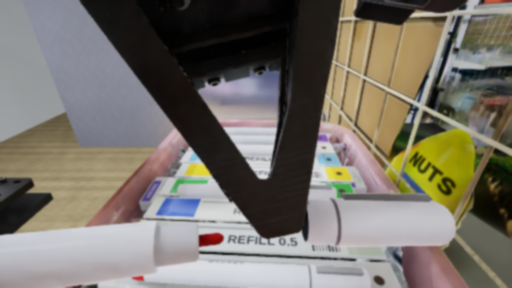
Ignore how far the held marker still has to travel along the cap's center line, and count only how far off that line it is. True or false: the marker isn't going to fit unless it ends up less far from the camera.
False
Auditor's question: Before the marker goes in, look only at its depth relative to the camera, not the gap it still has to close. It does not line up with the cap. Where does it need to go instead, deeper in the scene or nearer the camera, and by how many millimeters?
Deeper in the scene, 3 mm
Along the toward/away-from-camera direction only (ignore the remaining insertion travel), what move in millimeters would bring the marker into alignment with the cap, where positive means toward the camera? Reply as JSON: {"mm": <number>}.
{"mm": -3}
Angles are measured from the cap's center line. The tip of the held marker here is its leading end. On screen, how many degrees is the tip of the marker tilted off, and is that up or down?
6.4°, up
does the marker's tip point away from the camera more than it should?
yes
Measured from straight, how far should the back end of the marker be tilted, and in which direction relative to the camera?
14.0°, away from the camera
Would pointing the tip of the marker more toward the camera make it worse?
No
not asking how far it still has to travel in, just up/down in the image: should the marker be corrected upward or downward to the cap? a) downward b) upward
b
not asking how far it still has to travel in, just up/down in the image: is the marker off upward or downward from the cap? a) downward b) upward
a
